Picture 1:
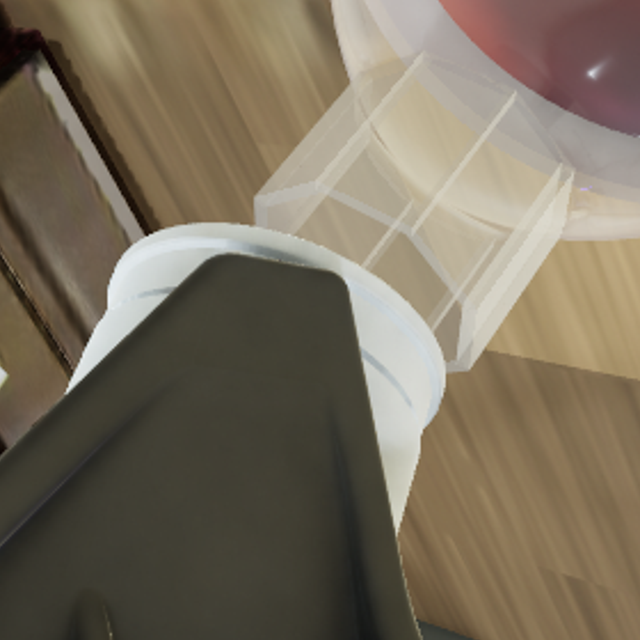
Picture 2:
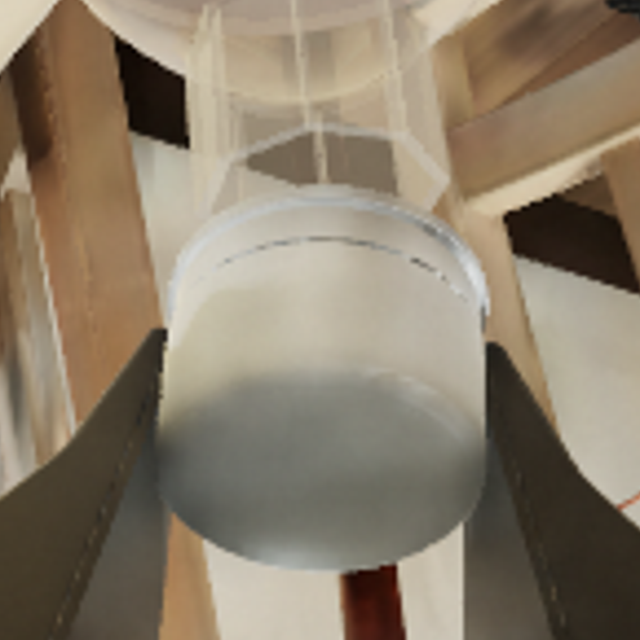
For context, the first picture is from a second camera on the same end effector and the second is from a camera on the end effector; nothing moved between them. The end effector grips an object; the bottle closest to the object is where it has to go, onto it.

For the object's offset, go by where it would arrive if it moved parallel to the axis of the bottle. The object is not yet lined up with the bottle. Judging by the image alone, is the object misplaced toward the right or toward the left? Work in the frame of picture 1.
Toward the left

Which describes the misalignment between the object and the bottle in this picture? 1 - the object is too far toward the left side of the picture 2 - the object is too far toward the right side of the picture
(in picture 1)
1

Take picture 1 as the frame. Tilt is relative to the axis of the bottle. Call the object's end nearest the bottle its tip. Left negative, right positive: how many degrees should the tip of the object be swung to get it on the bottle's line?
15°

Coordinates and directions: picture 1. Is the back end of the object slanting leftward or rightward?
It slants rightward.

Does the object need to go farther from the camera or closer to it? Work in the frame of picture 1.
Farther from the camera, by 0.8 mm.

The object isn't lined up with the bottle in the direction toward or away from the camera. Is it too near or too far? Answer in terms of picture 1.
Too near

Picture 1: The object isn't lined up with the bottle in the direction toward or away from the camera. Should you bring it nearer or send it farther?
Farther
